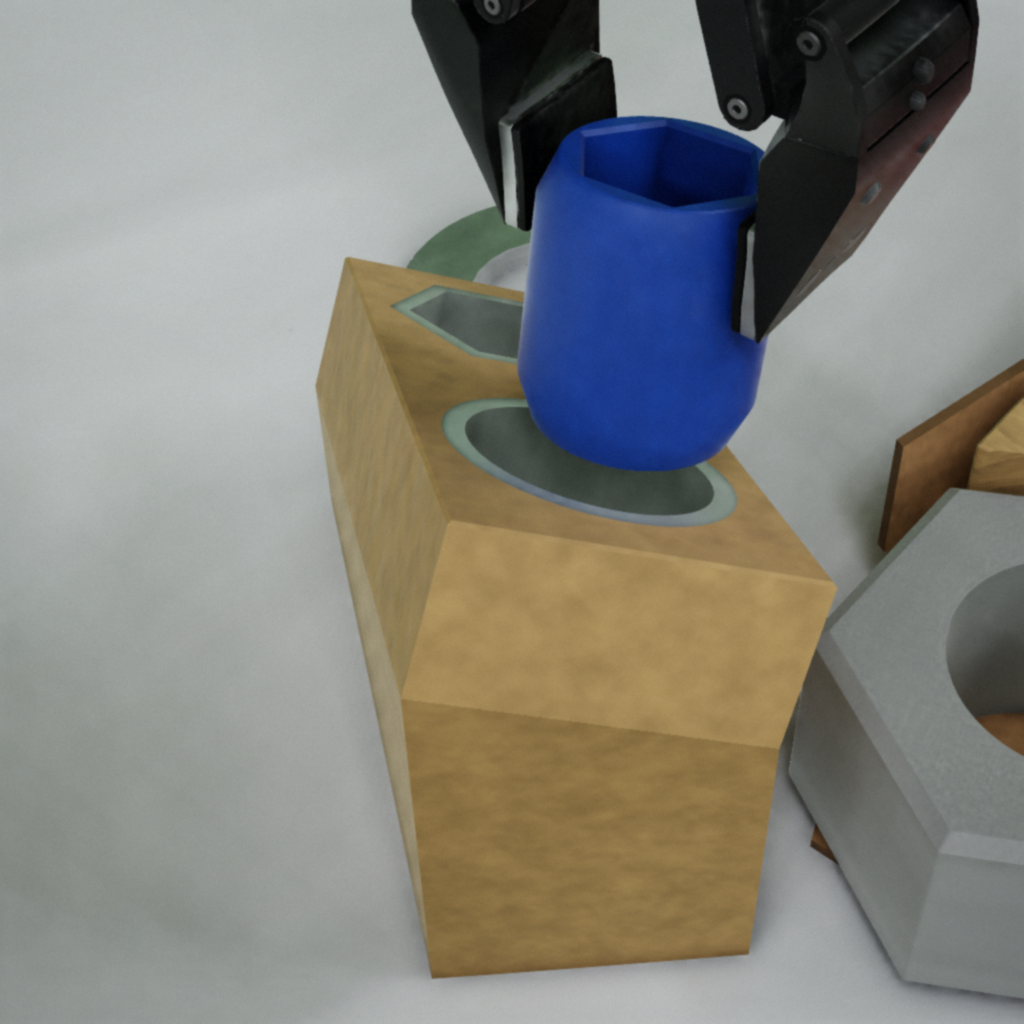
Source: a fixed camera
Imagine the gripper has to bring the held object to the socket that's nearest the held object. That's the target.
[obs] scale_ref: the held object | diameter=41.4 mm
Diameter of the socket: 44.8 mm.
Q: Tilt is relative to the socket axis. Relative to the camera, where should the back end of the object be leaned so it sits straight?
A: Away from the camera
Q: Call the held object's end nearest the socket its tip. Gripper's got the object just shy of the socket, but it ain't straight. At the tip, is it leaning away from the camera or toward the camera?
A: Away
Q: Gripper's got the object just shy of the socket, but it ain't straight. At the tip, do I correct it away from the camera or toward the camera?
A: Toward
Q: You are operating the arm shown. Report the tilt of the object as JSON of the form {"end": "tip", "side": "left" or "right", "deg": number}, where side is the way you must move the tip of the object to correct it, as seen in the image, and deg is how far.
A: {"end": "tip", "side": "left", "deg": 7}
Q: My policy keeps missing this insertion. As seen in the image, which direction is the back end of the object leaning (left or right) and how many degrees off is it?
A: Left, 7 degrees
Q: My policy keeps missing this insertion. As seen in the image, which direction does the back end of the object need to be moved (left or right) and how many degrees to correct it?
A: Right, 7 degrees
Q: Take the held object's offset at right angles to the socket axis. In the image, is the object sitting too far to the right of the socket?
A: Yes
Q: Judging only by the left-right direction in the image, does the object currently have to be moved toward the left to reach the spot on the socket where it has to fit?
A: Yes
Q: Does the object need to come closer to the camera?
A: Yes.
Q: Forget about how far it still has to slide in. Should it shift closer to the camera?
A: Yes
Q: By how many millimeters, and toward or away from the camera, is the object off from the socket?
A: 5 mm away from the camera.
